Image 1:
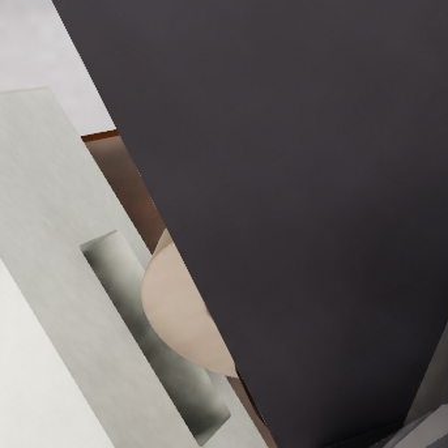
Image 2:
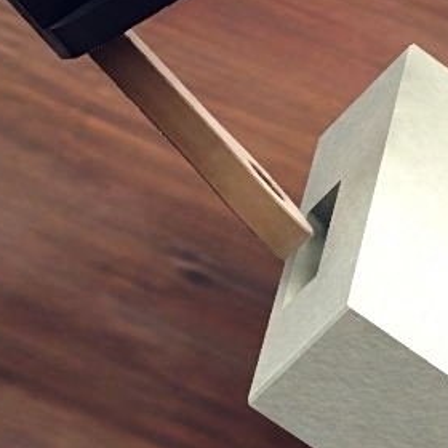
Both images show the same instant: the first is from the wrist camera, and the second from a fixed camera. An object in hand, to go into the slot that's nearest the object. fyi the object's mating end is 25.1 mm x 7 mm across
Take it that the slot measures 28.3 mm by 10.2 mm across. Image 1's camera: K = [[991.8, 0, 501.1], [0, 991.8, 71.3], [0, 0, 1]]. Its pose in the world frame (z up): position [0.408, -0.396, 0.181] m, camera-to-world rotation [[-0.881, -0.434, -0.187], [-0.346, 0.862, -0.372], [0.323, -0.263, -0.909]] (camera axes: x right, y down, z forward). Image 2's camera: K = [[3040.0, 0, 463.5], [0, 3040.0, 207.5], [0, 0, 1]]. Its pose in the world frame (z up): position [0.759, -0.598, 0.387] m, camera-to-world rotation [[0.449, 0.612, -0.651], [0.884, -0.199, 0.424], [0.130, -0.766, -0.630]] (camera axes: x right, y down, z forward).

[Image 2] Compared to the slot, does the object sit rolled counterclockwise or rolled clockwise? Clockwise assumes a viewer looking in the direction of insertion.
Counterclockwise
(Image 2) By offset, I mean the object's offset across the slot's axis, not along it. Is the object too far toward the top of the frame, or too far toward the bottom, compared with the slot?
Too far toward the bottom
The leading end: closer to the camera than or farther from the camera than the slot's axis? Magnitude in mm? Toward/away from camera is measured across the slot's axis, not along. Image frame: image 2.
Farther, 0.8 mm
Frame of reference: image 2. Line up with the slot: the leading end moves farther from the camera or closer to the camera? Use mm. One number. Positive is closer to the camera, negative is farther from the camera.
+0.8
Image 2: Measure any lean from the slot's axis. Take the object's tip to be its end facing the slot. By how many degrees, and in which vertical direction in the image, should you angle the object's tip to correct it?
12° up
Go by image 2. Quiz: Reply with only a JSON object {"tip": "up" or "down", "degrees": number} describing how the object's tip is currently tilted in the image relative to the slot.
{"tip": "down", "degrees": 12}
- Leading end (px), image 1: [172, 322]
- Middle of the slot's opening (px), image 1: [158, 333]
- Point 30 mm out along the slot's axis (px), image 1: [358, 212]
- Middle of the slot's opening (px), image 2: [312, 243]
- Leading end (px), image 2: [299, 245]
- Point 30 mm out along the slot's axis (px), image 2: [172, 146]
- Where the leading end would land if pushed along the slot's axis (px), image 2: [306, 249]
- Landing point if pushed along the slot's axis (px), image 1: [163, 328]
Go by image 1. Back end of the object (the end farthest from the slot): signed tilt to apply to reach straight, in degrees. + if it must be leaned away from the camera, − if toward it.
9°
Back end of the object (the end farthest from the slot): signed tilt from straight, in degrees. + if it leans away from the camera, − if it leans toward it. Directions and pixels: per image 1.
-9°
